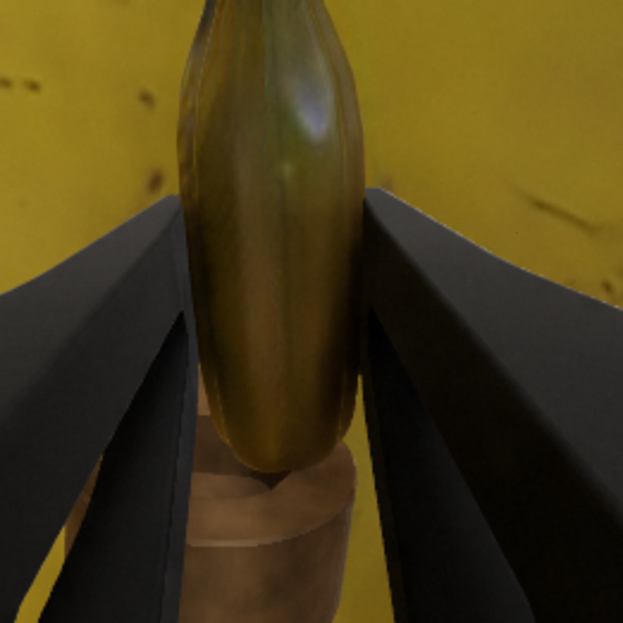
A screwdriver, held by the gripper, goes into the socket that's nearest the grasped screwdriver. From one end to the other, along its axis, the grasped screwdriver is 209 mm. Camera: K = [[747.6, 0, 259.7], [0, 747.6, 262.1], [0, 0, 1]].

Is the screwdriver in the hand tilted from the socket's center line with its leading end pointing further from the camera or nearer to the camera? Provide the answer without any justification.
Further
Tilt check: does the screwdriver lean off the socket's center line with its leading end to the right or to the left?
Right
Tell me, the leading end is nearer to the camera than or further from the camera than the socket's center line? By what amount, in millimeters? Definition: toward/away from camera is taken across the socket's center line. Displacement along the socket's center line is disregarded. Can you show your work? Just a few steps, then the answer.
Leading end at [285, 445], socket at [214, 450]
Gap along the axis ≈ 5.7 mm
Pushed straight in, it lands at [281, 483]
Its miss has a component of 26.3 px nearer to the camera
Scale that way ≈ 3.93 px/mm
Offset = 26.3 / 3.93 = 6.7 mm
Final answer: 6.7 mm nearer
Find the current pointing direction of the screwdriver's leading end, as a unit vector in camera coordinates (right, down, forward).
[0.07, 0.90, 0.44]
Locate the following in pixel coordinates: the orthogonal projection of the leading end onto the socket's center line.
[217, 414]
